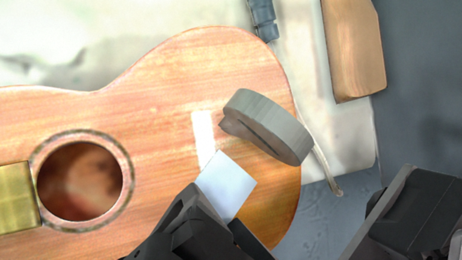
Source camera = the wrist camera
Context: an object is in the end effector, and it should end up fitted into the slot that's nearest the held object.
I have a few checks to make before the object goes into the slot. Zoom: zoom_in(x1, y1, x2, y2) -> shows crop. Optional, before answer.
zoom_in(170, 80, 310, 220)
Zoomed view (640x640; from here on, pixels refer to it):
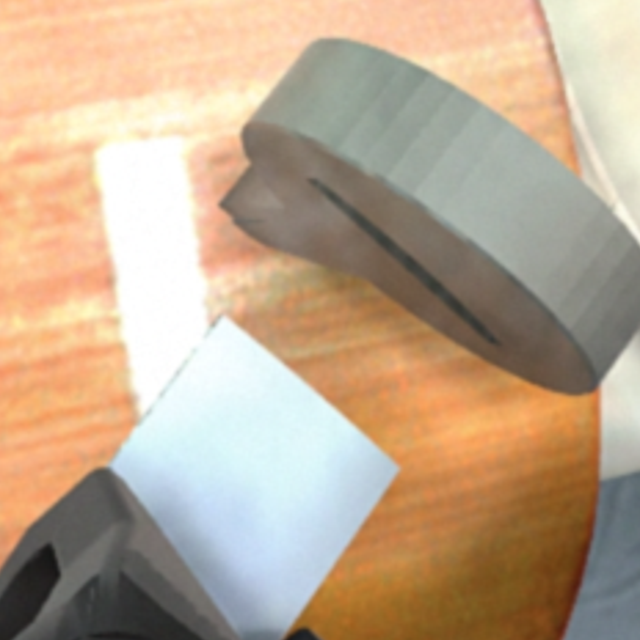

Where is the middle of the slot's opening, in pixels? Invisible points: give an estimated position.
[411, 265]

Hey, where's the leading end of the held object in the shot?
[313, 393]

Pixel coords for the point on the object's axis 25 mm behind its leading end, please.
[202, 545]

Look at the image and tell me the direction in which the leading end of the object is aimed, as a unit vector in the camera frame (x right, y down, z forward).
[0.58, -0.77, 0.25]

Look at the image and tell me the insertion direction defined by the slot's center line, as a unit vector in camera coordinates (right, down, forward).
[0.60, -0.78, 0.18]

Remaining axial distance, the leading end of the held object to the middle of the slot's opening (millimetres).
23.5 mm

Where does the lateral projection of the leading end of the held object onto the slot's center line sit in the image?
[311, 397]

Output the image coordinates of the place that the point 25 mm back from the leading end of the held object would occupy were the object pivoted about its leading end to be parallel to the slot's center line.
[200, 543]

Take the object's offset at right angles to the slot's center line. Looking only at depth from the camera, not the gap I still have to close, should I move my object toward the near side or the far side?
Toward the far side.

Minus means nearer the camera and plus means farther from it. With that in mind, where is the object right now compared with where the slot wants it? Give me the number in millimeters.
-6.1 mm

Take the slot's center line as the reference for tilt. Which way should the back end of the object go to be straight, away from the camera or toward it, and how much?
Away from the camera, 4 degrees.

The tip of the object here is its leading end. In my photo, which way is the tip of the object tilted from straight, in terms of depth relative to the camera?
Away from the camera
